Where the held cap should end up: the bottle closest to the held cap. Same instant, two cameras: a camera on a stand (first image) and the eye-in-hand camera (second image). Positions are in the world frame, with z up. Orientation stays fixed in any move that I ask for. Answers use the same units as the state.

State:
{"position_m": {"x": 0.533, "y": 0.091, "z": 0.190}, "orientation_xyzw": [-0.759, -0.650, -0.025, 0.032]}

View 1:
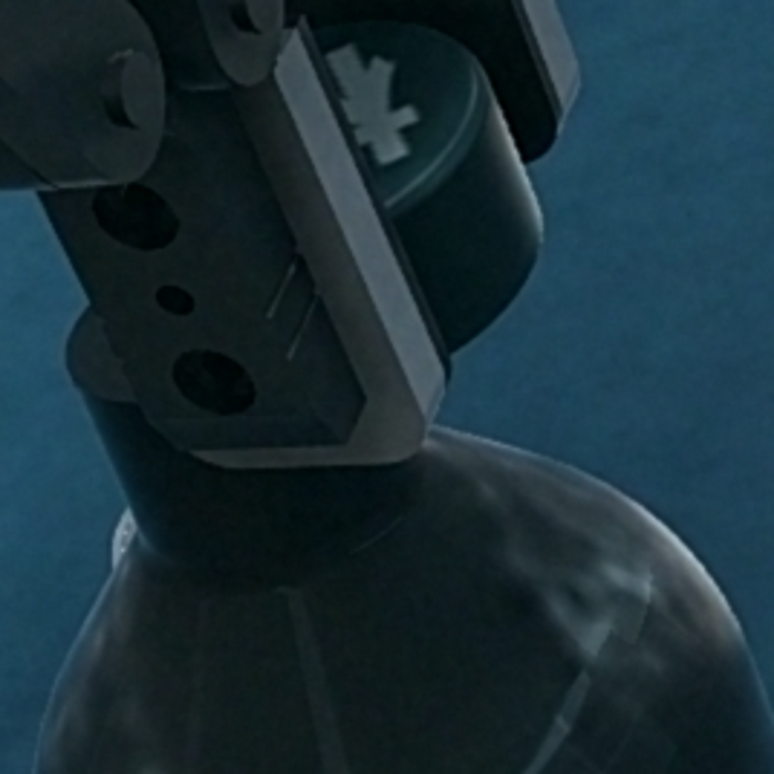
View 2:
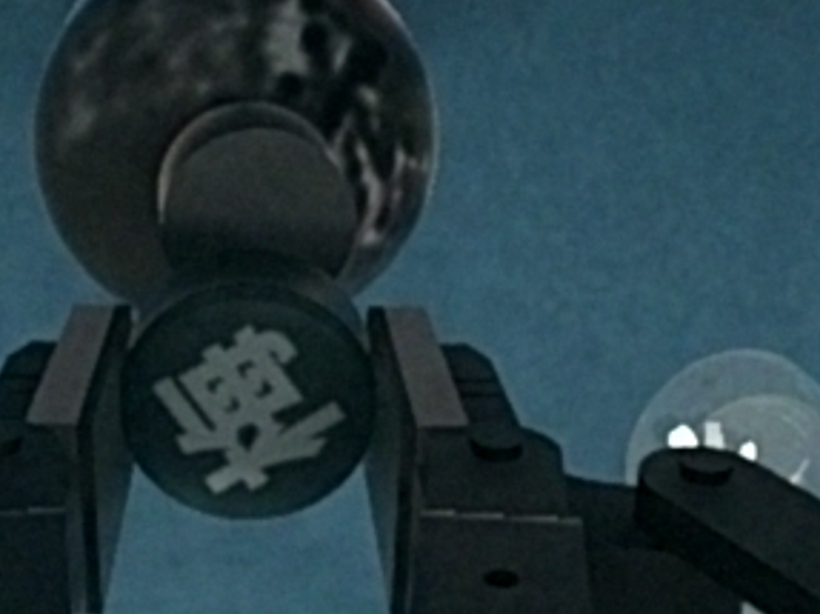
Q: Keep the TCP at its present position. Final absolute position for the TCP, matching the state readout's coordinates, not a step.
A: {"x": 0.533, "y": 0.091, "z": 0.190}
